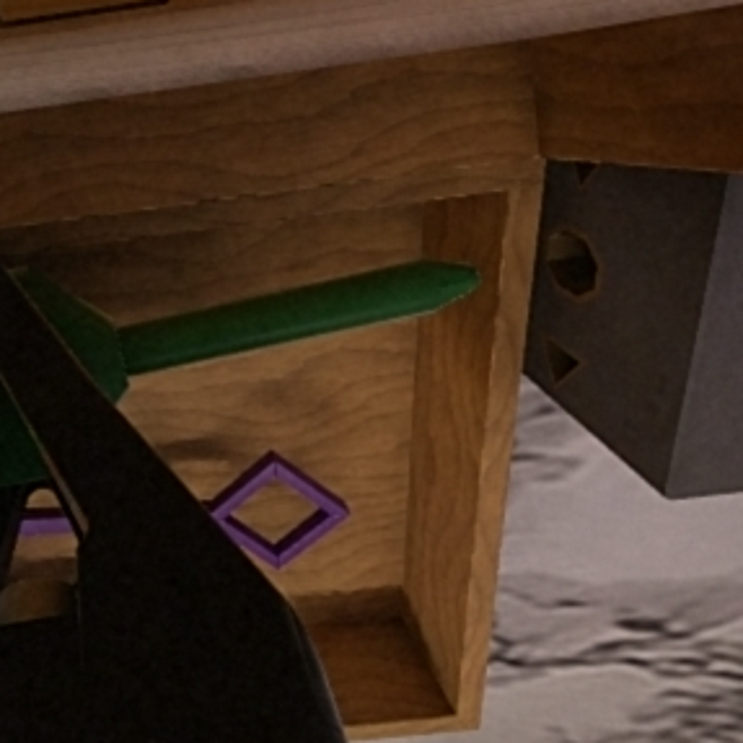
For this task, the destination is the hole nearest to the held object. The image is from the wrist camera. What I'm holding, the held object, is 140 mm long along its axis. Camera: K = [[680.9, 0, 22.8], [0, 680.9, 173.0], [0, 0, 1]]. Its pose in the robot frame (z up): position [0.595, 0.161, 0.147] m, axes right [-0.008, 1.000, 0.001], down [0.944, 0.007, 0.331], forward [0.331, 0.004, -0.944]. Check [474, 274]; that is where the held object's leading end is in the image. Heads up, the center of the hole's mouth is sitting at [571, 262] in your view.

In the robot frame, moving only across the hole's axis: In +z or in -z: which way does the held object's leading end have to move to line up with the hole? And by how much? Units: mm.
-z, 4.0 mm
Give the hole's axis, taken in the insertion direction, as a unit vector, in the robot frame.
[-0.16, 0.99, 0.00]
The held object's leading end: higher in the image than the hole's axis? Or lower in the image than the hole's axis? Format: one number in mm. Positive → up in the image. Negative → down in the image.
0.1
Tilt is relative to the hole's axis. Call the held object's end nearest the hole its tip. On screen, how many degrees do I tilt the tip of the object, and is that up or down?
5°, down
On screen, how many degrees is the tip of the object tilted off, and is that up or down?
5°, up
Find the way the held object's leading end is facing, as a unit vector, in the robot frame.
[-0.27, 0.96, 0.02]
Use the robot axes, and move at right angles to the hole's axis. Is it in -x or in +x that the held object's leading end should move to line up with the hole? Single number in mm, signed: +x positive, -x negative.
2.6
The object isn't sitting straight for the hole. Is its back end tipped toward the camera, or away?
Away
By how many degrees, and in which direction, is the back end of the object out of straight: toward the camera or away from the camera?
5°, away from the camera
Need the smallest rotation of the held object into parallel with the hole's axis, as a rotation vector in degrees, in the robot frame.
[-1, 0, -7]
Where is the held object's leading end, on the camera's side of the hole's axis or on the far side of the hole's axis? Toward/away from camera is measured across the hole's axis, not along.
camera's side
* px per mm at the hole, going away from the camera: 4.0
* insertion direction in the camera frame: [0.99, -0.14, -0.05]
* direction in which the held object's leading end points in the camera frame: [0.96, -0.24, -0.11]
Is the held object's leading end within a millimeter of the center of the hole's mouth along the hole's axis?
no
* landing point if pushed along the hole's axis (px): [590, 259]
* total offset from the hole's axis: 4.8 mm
